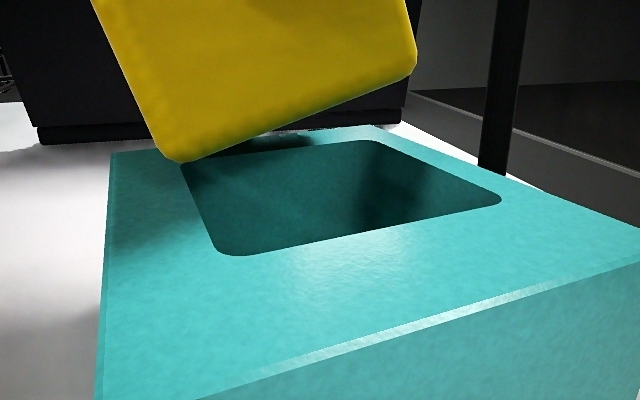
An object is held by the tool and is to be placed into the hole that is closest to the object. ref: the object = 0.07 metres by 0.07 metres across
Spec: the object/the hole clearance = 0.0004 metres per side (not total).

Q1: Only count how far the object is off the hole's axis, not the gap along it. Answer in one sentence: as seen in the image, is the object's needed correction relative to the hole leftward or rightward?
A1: Its needed correction is rightward.
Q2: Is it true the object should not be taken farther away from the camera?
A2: Yes
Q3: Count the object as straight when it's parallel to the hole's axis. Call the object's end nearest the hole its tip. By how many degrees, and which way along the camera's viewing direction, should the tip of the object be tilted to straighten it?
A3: 4° away from the camera
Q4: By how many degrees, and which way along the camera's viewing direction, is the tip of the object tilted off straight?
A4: 4° toward the camera
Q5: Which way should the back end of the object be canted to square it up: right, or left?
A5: It should be canted right.
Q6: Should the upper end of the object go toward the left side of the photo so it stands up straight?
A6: No
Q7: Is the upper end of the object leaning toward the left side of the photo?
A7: Yes
